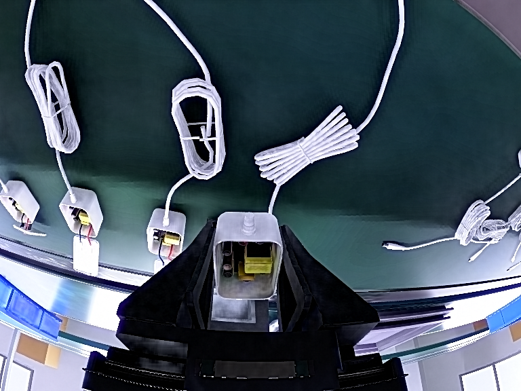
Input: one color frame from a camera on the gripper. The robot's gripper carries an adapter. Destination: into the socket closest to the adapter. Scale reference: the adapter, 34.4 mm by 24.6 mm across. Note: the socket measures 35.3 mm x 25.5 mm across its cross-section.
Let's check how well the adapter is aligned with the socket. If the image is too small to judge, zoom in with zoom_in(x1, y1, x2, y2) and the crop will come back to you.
zoom_in(150, 170, 330, 350)
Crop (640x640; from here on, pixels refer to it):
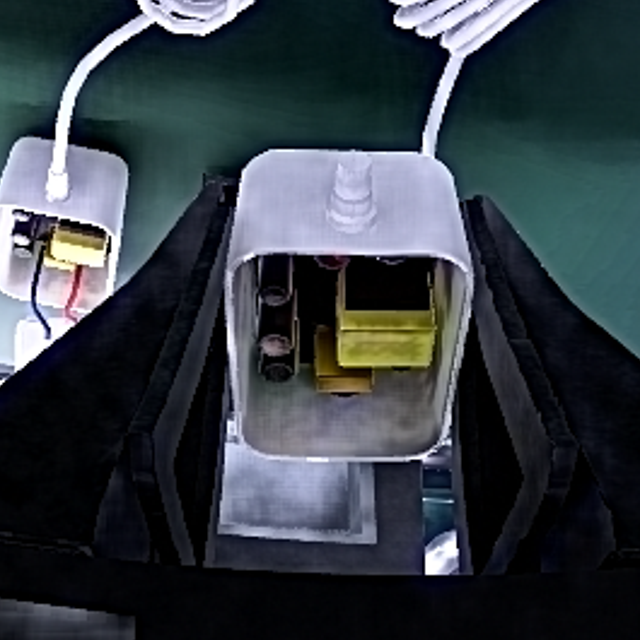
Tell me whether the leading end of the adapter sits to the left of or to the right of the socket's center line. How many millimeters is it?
right, 5 mm
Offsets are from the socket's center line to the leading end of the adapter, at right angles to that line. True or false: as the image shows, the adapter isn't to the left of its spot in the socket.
True
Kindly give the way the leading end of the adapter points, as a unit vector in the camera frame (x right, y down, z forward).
[-0.07, 0.84, 0.53]
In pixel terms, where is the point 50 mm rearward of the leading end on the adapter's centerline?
[351, 184]
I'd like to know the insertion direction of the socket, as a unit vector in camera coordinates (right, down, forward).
[-0.22, 0.67, 0.70]
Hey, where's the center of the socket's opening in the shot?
[284, 476]
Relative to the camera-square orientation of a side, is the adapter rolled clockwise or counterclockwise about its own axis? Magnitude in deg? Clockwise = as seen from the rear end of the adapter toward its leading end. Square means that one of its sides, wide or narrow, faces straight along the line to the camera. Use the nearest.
counterclockwise, 3°
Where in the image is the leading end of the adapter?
[339, 406]
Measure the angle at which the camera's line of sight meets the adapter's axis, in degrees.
38°
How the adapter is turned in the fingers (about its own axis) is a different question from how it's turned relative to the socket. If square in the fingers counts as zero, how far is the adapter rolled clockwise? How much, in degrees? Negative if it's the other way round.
-1
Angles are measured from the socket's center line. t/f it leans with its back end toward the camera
false
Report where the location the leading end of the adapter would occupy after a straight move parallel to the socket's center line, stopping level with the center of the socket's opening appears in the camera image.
[297, 498]
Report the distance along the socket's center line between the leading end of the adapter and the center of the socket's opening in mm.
53 mm
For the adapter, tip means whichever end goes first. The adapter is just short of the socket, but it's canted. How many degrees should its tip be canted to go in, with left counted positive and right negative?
+12°
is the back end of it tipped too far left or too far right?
left
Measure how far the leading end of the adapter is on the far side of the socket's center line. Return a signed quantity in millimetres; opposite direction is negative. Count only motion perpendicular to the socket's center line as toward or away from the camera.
-4
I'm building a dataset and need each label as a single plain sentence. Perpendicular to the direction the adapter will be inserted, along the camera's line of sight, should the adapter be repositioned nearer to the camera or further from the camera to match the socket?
It should be repositioned further from the camera.
